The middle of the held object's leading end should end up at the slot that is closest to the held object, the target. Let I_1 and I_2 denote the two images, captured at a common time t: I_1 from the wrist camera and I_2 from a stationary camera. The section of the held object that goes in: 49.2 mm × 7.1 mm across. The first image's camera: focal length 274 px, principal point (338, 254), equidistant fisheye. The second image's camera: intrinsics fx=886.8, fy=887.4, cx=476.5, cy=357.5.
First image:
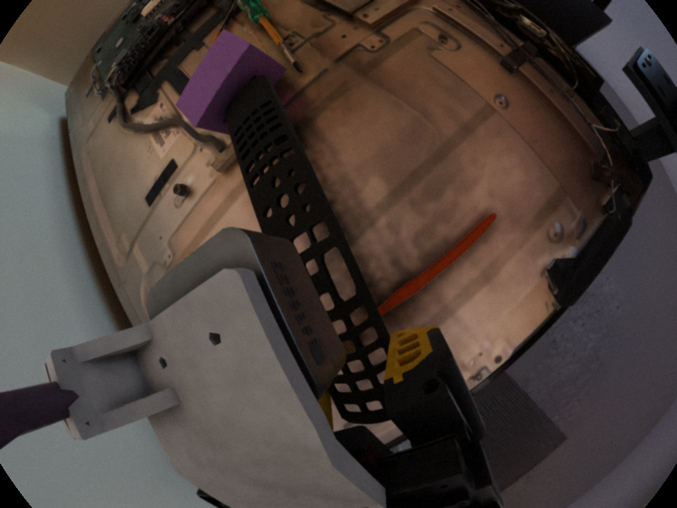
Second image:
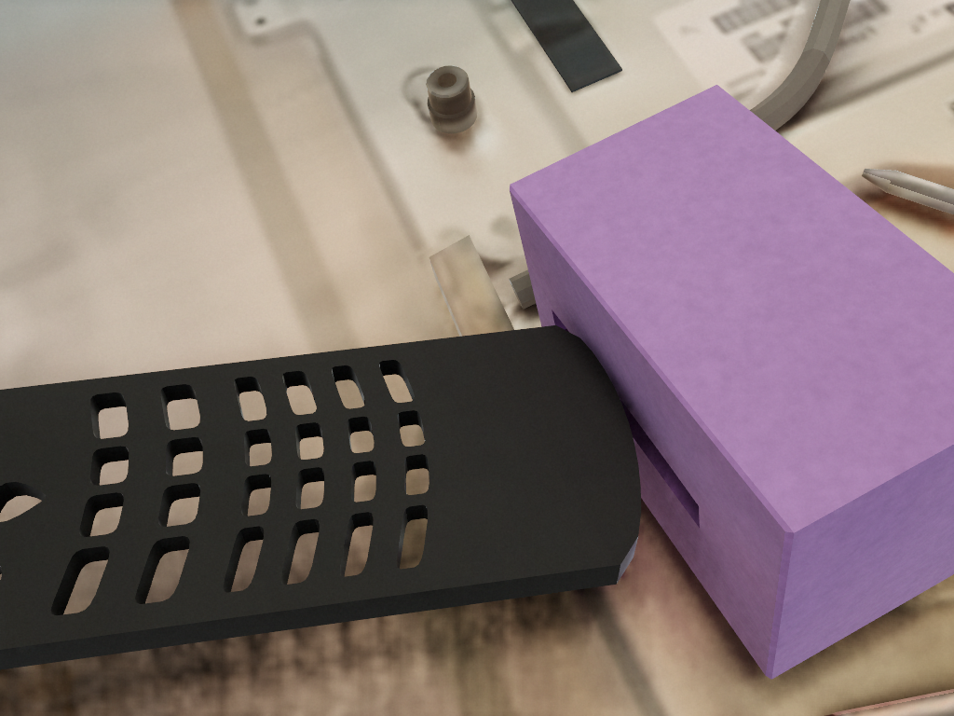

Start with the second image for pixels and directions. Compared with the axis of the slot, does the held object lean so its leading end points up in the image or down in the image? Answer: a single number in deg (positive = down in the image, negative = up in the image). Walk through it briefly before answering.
Leading end at (626, 435)
50 mm back along its center line: (331, 473)
If it were straight, that would be at (360, 575)
The difference has a component of 104.4 px up in the image
At about 6.12 px/mm, that's 104.4 / 6.12 = 17.1 mm
Its tail end leans asin(17.1 / 50) = 20° that way, so its leading end points down in the image
=> 20
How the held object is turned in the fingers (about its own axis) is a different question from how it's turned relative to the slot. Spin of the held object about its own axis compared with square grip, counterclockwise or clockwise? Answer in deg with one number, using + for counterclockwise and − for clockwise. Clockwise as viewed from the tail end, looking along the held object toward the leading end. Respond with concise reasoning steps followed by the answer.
Across its leading end, its midline runs from (608, 375) to (647, 502)
Square in the fingers, that would run from (609, 367) to (645, 509)
So it's rolled about 11° counterclockwise
=> 11
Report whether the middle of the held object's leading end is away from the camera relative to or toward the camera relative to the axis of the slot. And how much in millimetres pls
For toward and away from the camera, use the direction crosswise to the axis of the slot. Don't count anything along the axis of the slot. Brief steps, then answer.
The second image: leading end at (626, 435), slot at (619, 408)
The first image: leading end at (243, 91), slot at (239, 100)
Let g be the gap along the axis, d the offset away from the second image's camera, and s the offset downward in the second image
s ≈ 4.7 mm
In the second image it looks 1.1 mm out along the axis: 0.97 g + 0.23 d = 1.1
In the first image it looks -3.0 mm out along the axis: 0.71 g + 0.67 d + 0.23 s = -3.0
Solving: g = 3.4 mm, d = -9.7 mm
=> Toward, 9.7 mm
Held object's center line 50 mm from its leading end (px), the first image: (258, 130)
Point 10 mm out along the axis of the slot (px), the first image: (245, 105)
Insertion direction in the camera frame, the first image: [-0.69, -0.71, 0.13]
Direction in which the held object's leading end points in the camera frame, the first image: [-0.40, -0.89, 0.19]
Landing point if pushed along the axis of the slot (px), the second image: (644, 426)
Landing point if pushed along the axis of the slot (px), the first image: (241, 89)
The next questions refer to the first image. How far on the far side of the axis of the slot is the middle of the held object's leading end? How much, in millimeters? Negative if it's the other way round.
-7.5
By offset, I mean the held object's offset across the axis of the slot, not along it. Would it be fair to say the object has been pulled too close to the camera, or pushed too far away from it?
pulled
